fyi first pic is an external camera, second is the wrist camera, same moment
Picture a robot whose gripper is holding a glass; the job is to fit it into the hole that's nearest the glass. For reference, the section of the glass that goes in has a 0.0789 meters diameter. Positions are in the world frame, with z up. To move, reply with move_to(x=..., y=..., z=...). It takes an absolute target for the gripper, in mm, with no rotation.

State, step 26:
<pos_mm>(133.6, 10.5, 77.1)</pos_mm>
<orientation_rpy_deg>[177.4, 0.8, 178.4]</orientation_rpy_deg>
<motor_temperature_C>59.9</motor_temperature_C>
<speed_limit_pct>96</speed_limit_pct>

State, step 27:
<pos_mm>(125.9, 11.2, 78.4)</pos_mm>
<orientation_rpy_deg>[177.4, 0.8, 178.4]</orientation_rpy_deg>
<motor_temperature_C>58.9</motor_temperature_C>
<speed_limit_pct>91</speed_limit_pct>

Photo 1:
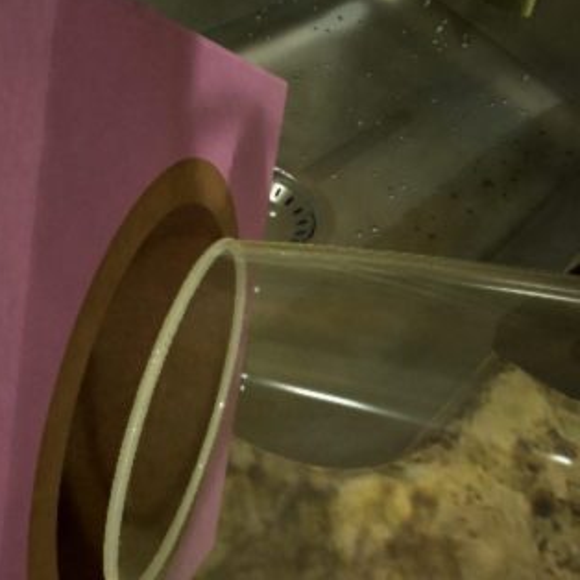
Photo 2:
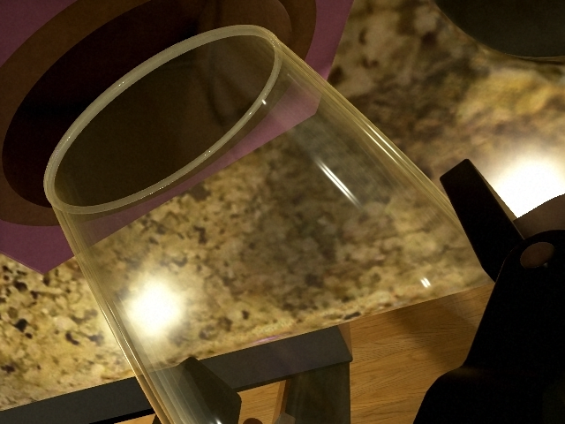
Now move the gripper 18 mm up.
move_to(x=125.9, y=11.2, z=96.4)

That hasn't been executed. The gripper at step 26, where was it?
(133.6, 10.5, 77.1)

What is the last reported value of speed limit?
91%
